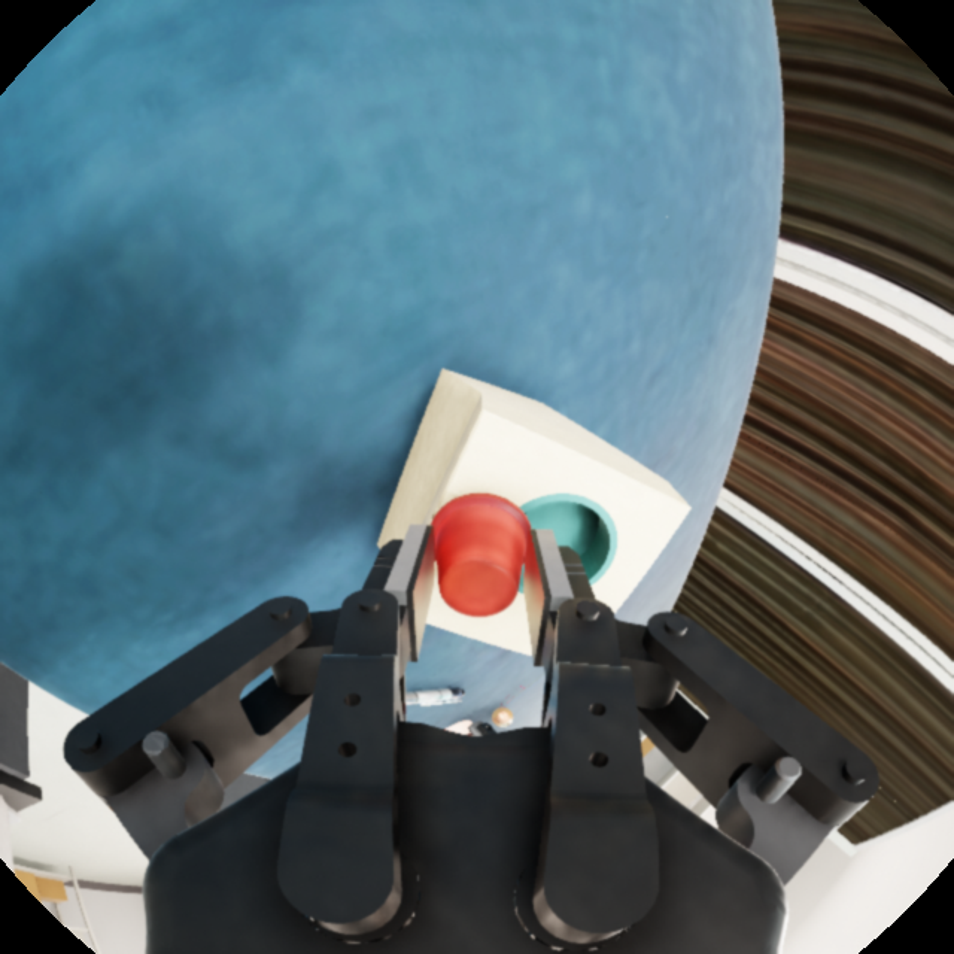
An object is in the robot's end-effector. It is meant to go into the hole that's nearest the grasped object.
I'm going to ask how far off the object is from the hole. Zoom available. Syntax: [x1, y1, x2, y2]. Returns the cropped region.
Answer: [300, 350, 700, 750]
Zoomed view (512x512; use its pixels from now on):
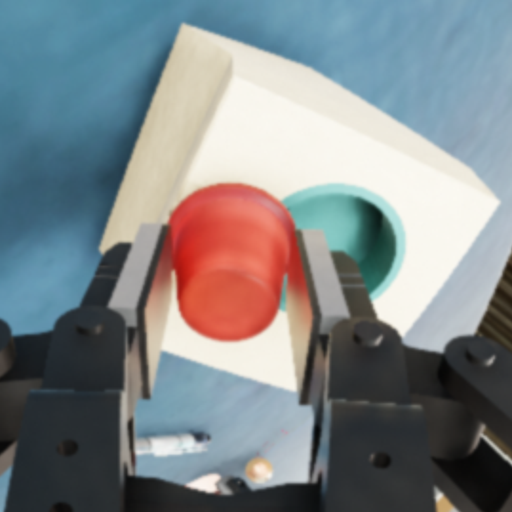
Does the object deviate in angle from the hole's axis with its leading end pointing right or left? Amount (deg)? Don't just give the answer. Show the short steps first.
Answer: Leading end at (231, 241)
20 mm back along its center line: (229, 290)
If it were straight, that would be at (231, 288)
The difference has a component of 2.3 px left
At about 4.48 px/mm, that's 2.3 / 4.48 = 0.5 mm
Its tail end leans asin(0.5 / 20) = 1° that way, so its leading end points right
Answer: right, 1°
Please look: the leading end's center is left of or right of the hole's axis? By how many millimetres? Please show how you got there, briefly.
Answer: Leading end at (231, 241), hole at (328, 256)
Gap along the axis ≈ 1.8 mm
Pushed straight in, it lands at (231, 237)
Its miss has a component of 93.6 px left
Scale that way ≈ 3.84 px/mm
Offset = 93.6 / 3.84 = 24.4 mm
Answer: left, 24.4 mm
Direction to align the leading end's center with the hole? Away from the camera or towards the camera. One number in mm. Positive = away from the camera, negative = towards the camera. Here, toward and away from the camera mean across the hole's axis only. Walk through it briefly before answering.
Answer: Leading end at (231, 241), hole at (328, 256)
Gap along the axis ≈ 1.8 mm
Pushed straight in, it lands at (231, 237)
Its miss has a component of 33.5 px towards the camera
Scale that way ≈ 3.22 px/mm
Offset = 33.5 / 3.22 = 10.4 mm
Answer: +10.4
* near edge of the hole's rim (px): (322, 194)
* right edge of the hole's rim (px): (396, 244)
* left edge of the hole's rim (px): (258, 267)
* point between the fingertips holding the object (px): (229, 276)
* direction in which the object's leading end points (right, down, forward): [0.03, -0.42, 0.91]
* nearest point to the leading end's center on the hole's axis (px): (329, 260)
